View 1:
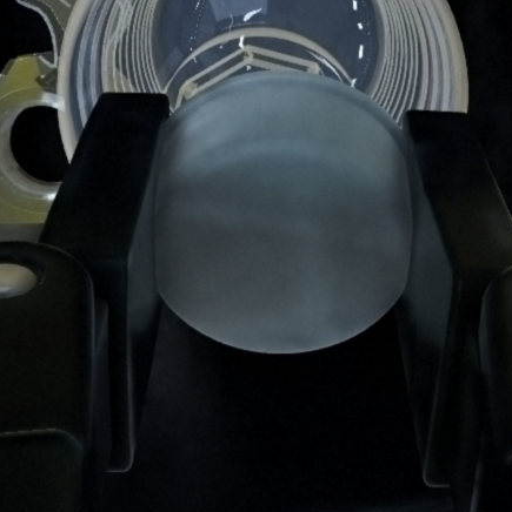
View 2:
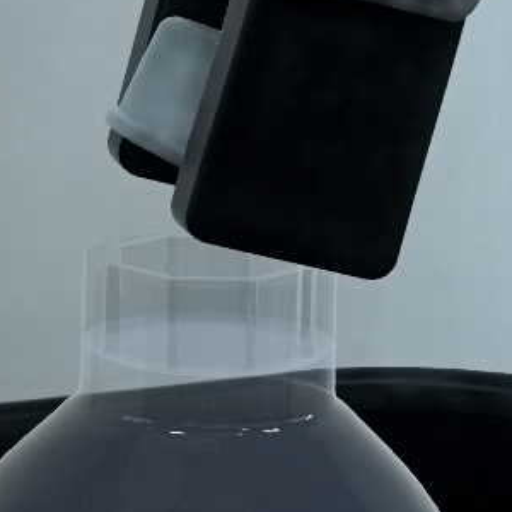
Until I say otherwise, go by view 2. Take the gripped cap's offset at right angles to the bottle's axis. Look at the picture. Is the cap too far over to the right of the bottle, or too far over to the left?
right
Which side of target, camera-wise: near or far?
Far.
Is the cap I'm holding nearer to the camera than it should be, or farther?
It's farther than it should be.
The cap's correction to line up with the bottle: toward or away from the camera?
Toward
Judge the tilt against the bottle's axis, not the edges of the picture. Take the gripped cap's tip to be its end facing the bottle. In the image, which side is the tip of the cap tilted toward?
Left
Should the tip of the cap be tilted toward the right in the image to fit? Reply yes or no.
yes
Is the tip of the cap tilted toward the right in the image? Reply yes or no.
no
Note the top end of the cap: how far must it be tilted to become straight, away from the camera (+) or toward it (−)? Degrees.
-6.1°
